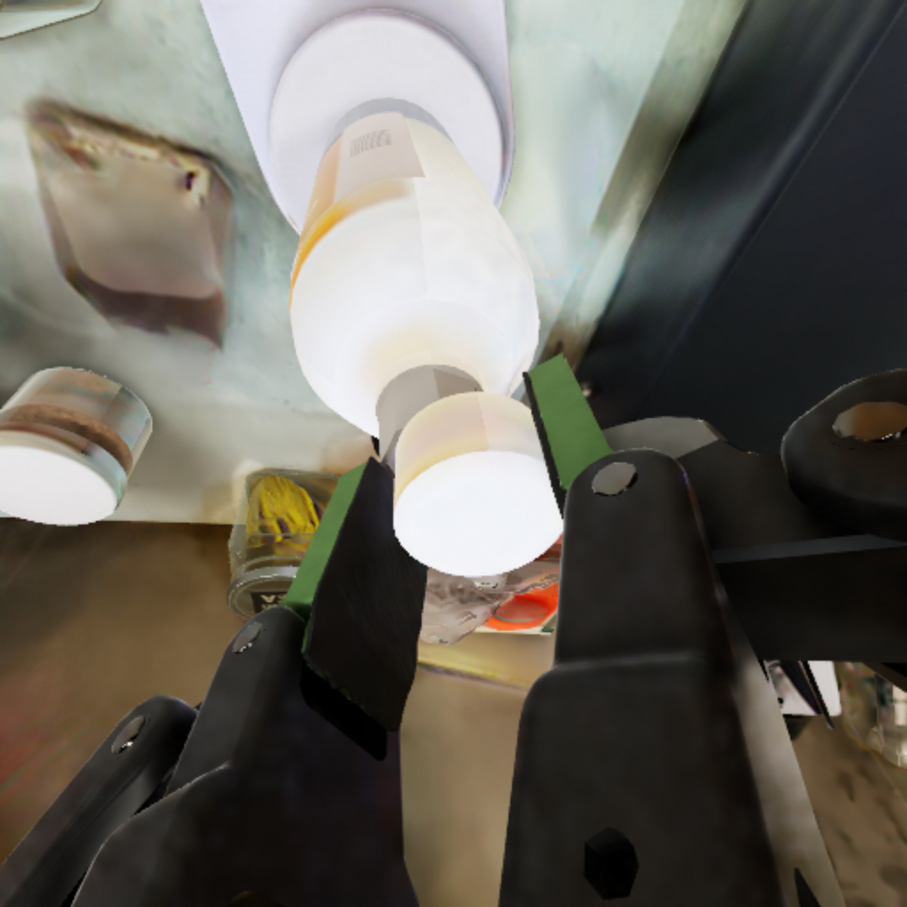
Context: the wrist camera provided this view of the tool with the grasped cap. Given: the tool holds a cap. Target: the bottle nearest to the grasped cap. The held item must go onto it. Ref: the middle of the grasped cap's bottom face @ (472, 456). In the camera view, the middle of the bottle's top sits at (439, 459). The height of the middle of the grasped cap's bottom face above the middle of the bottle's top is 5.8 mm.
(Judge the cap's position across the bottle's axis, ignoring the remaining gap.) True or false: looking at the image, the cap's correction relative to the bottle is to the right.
False
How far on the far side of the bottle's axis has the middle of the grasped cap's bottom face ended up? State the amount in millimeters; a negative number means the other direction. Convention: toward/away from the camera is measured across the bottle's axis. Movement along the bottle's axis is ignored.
-4.9
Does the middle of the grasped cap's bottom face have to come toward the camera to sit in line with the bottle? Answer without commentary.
No
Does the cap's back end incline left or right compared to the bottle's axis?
Left
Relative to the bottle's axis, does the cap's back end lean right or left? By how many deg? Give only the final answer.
Left, 2°
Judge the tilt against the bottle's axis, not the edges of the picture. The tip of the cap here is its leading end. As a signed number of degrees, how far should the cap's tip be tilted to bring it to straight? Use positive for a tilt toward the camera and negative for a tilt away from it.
+6°
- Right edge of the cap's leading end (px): (547, 444)
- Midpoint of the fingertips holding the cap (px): (470, 460)
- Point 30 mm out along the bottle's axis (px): (457, 573)
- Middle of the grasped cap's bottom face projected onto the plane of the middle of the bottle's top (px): (467, 438)
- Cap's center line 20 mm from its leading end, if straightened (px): (489, 532)
